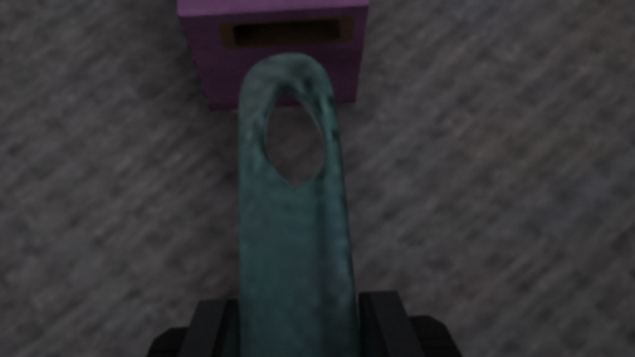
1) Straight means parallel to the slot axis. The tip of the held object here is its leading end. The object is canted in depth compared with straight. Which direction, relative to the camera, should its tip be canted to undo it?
Away from the camera
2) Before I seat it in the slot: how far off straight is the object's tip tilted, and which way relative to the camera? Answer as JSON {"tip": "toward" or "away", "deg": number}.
{"tip": "toward", "deg": 5.7}
